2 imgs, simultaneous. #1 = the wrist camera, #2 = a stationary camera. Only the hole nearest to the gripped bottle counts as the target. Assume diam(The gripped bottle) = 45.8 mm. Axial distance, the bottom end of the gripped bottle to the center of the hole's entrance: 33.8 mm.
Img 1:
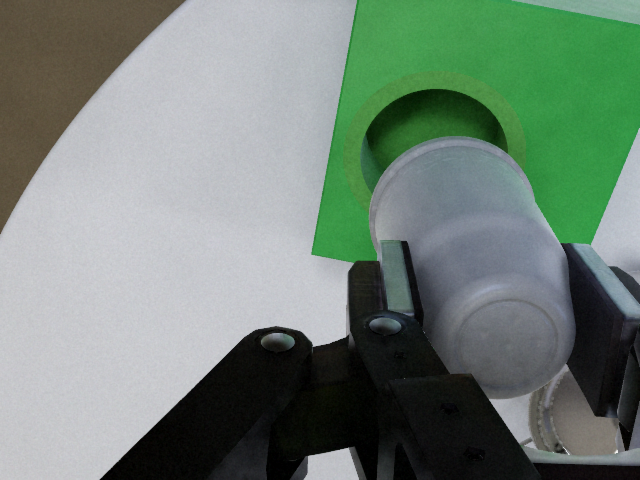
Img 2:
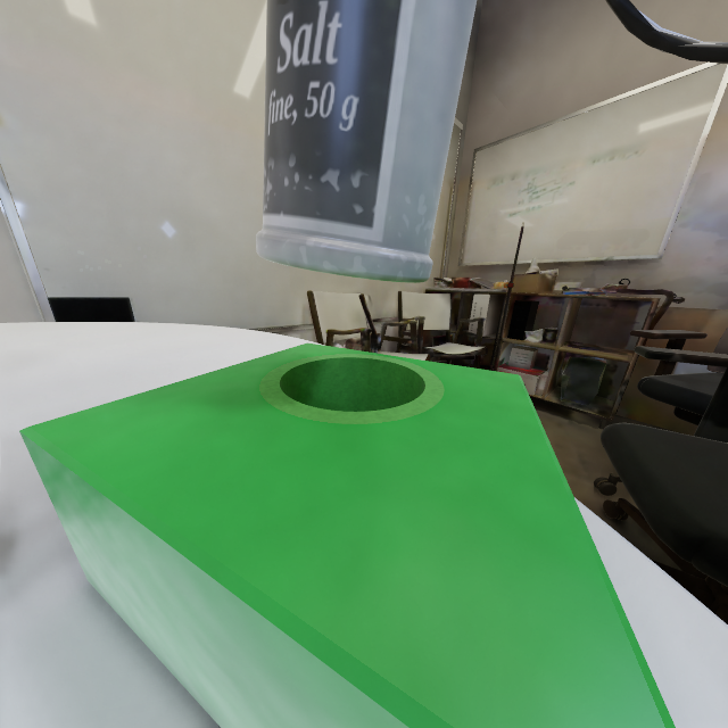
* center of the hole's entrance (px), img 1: (433, 159)
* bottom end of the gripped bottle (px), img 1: (449, 214)
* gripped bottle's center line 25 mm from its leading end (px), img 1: (464, 249)
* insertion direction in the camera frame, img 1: [0.11, -0.51, 0.86]
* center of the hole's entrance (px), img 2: (353, 377)
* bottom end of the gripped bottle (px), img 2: (346, 267)
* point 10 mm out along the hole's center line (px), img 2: (354, 348)
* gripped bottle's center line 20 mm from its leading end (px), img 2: (355, 181)
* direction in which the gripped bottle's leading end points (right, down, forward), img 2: [-0.14, 0.90, 0.42]
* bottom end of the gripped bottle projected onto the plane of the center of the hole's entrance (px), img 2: (345, 380)
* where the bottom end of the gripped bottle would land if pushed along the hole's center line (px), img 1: (445, 164)
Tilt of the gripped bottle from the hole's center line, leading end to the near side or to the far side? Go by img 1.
far side
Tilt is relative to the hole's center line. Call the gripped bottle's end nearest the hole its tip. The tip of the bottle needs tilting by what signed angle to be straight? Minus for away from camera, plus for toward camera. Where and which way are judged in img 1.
+7°
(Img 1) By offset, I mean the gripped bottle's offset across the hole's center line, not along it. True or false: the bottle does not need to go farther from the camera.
True
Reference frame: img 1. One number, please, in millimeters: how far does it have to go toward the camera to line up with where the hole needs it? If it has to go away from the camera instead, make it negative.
+2.1 mm
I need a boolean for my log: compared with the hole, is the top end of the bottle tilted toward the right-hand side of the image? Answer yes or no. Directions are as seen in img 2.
yes
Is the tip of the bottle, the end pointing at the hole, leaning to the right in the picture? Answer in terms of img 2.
No
